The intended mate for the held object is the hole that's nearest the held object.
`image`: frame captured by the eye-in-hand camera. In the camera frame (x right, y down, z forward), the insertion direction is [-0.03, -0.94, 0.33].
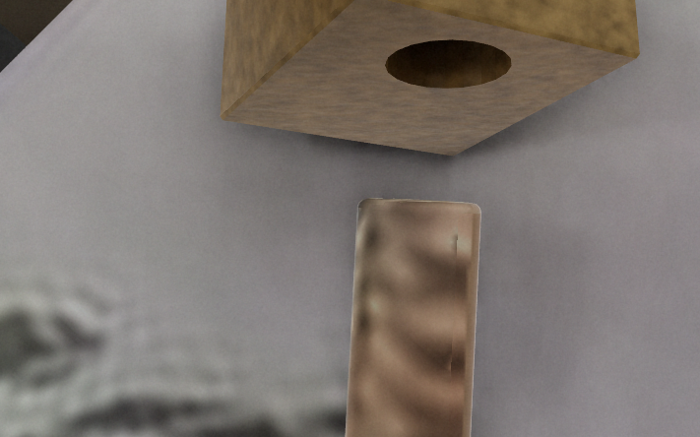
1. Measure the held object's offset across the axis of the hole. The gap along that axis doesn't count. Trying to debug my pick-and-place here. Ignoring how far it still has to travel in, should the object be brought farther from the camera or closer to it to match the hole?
Farther
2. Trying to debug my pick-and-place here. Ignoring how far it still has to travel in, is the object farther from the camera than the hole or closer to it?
Closer
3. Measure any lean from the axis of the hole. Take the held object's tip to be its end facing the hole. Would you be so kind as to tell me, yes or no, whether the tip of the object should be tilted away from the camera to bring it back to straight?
Yes
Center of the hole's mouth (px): [448, 65]
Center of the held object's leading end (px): [420, 200]
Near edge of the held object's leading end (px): [417, 201]
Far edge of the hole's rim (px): [448, 88]
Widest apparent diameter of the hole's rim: 125 px
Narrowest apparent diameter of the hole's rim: 48 px
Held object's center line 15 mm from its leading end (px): [412, 336]
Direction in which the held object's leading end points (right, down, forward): [0.05, -1.00, 0.06]
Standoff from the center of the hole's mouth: 17.5 mm
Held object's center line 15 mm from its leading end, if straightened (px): [421, 336]
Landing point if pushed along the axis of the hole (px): [418, 56]
